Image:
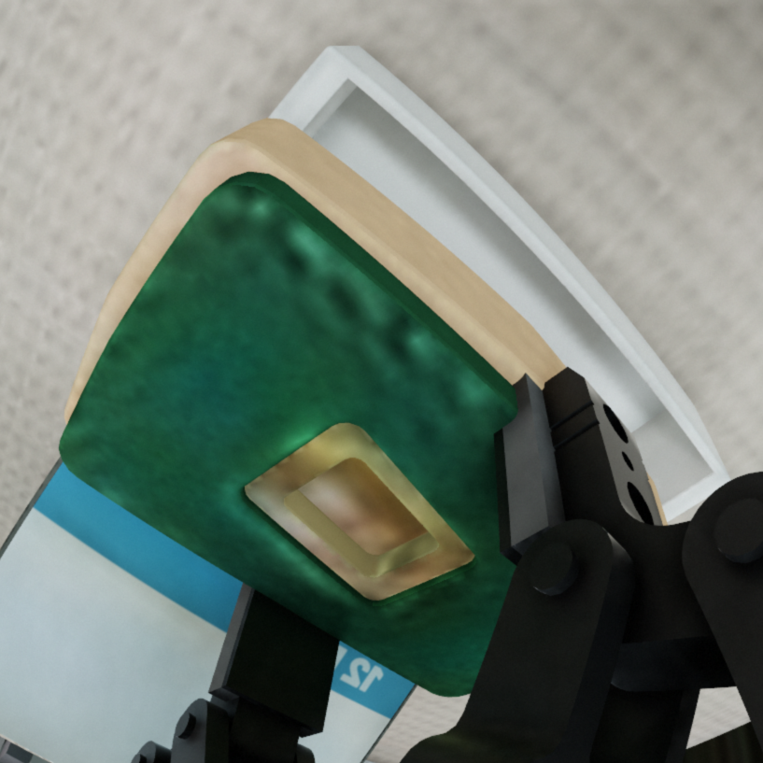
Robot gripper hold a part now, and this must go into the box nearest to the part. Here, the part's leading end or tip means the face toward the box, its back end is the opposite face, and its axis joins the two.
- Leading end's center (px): (391, 425)
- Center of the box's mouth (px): (428, 420)
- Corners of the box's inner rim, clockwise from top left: (349, 77), (714, 475), (465, 614), (120, 369)
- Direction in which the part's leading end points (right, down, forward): [0.13, -0.64, 0.76]
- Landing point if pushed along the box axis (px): (396, 391)
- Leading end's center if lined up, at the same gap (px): (425, 456)
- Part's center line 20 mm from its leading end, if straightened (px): (380, 492)
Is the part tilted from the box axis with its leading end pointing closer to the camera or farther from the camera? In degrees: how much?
1 degree closer
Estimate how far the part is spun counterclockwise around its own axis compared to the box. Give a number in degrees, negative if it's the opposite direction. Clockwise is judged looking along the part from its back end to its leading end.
0
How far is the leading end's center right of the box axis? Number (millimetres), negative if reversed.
-8
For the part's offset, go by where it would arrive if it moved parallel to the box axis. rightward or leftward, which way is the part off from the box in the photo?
leftward
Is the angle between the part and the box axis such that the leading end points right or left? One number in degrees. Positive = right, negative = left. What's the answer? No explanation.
0
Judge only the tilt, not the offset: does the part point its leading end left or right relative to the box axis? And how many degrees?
0 degrees
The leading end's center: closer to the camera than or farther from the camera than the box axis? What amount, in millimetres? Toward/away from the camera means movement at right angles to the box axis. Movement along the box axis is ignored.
7 mm closer
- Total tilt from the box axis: 1 degree
